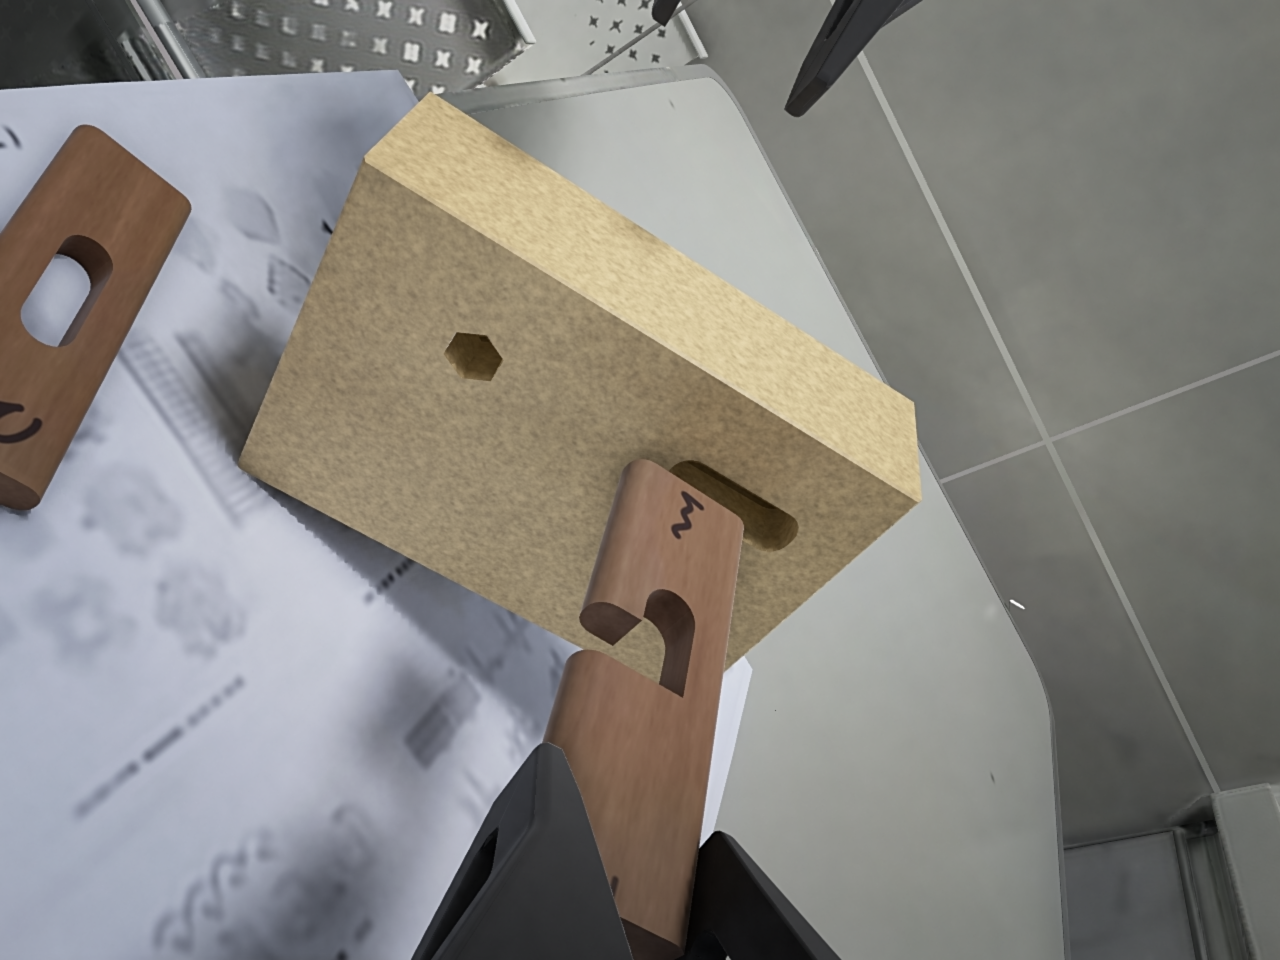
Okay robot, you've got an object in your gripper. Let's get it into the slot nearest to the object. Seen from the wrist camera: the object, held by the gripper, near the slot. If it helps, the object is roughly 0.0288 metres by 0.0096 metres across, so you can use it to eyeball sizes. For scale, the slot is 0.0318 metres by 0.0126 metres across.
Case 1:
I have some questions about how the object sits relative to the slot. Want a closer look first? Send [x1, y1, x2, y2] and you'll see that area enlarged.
[450, 260, 1150, 960]
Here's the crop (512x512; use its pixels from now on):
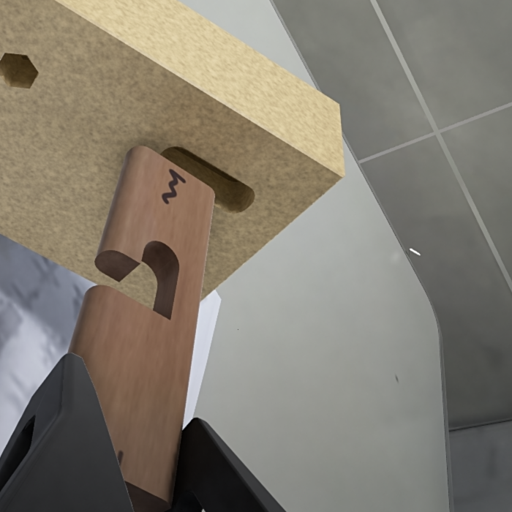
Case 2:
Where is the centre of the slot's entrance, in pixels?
[205, 180]
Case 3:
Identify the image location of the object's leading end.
[170, 177]
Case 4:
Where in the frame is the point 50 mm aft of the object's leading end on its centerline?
[139, 319]
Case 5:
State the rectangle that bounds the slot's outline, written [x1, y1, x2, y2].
[155, 146, 254, 213]
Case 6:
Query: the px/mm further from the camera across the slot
2.6
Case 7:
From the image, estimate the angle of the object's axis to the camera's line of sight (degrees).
42°
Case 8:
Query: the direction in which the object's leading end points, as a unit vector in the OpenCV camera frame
[0.17, -0.64, 0.75]
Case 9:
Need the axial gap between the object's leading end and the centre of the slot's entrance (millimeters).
6.8 mm
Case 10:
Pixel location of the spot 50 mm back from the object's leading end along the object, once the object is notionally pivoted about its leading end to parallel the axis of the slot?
[141, 316]
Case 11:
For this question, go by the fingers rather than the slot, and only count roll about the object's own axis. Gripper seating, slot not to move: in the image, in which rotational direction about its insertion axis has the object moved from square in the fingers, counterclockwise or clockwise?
Clockwise
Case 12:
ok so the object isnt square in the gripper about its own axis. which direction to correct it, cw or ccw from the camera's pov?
ccw
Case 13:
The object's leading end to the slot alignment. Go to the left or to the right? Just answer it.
right
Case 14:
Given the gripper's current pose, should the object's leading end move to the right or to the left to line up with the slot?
right
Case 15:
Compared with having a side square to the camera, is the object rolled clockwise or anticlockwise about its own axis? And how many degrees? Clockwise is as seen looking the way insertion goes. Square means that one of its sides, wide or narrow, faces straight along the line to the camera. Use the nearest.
clockwise, 27°
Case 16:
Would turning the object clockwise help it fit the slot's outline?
No.
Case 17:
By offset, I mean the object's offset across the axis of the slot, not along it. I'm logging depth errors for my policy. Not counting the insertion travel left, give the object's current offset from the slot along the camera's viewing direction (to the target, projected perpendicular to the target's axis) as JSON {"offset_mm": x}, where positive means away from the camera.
{"offset_mm": -4.9}
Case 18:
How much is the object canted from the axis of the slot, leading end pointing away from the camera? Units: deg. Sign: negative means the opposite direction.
-1
